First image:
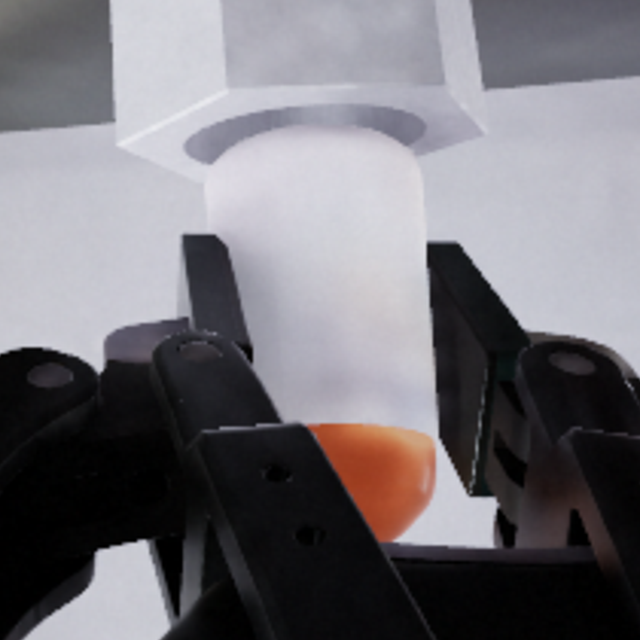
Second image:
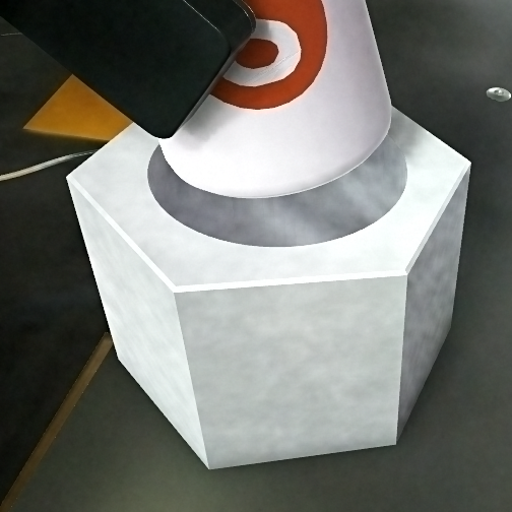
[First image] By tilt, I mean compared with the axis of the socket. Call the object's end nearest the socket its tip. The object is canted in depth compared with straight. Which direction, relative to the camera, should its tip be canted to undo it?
Toward the camera

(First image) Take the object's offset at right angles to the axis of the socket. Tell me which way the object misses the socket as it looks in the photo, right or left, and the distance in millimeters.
Right, 0.8 millimeters

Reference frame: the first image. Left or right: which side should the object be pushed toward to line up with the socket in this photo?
left

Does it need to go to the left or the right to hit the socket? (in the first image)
left
